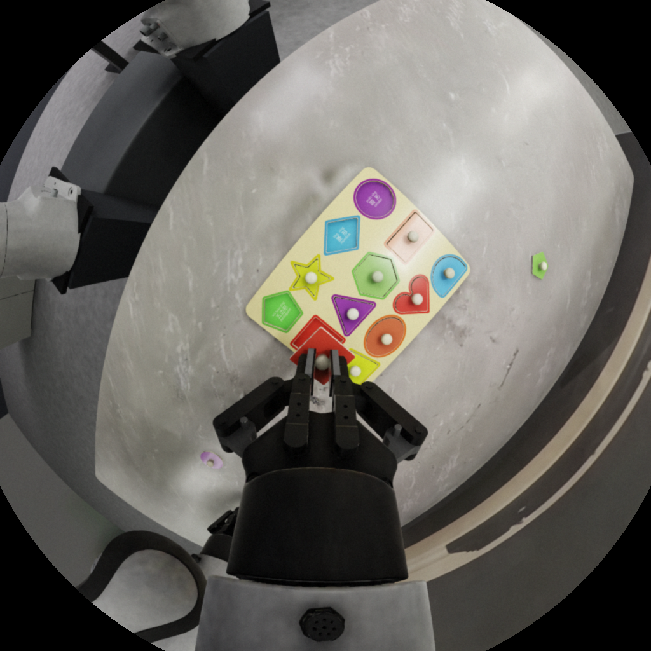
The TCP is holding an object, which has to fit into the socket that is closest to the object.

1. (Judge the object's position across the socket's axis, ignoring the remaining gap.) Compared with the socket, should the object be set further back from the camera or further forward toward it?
Further back
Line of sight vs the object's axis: 30°
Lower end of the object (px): (322, 356)
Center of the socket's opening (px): (317, 342)
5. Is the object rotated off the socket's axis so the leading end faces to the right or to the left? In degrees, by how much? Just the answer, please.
Right, 1°
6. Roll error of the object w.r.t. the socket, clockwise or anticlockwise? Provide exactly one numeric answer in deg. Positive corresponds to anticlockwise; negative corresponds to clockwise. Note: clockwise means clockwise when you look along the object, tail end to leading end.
-2
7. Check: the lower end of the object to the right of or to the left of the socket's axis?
Right
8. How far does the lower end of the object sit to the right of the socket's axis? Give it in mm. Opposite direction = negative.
5.0
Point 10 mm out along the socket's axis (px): (317, 345)
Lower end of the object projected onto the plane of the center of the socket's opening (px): (322, 332)
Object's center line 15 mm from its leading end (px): (322, 365)
